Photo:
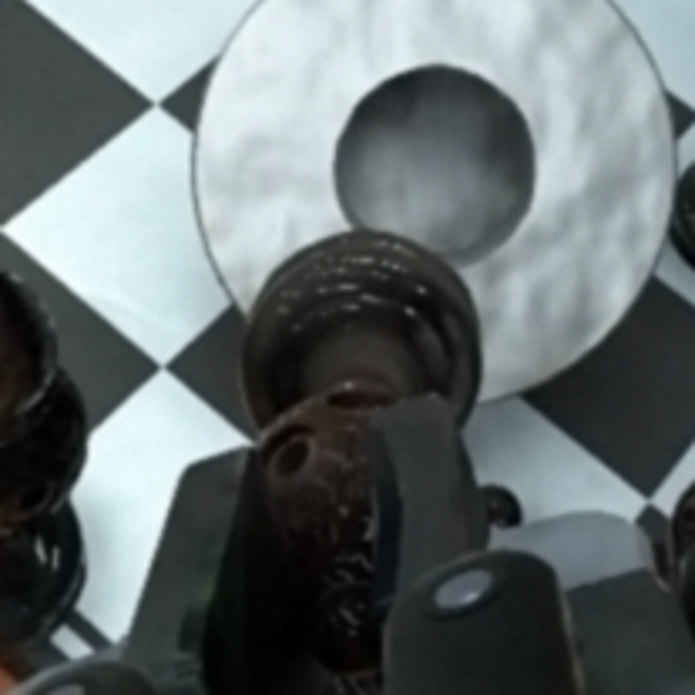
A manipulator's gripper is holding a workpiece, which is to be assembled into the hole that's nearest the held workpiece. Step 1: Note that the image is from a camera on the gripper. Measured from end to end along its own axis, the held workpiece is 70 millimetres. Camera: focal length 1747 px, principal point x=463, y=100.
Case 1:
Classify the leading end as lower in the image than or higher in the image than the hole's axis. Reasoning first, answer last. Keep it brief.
Leading end at x=363, y=344, hole at x=435, y=168
Gap along the axis ≈ 57.3 mm
Pushed straight in, it lands at x=370, y=279
Its miss has a component of 110.6 px down in the image
Scale that way ≈ 6.6 px/mm
Offset = 110.6 / 6.6 = 16.8 mm
=> Lower
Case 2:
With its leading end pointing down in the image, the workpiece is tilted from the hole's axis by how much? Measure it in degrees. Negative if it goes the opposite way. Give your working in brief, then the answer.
Leading end at x=363, y=344
50 mm back along its center line: x=360, y=537
If it were straight, that would be at x=352, y=440
The difference has a component of 100.3 px down in the image
At about 11.01 px/mm, that's 100.3 / 11.01 = 9.1 mm
Its rear end leans asin(9.1 / 50) = 10° that way, so its leading end points up in the image
=> -10
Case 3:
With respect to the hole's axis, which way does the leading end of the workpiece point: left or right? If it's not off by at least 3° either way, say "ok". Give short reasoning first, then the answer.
Leading end at x=363, y=344
50 mm back along its center line: x=360, y=537
If it were straight, that would be at x=352, y=440
The difference has a component of 7.3 px right
At about 11.11 px/mm, that's 7.3 / 11.11 = 0.7 mm
Its rear end leans asin(0.7 / 50) = 1° that way, so its leading end points left
=> ok
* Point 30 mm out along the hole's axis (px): x=440, y=184
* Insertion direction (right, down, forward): [-0.04, -0.03, 1.00]
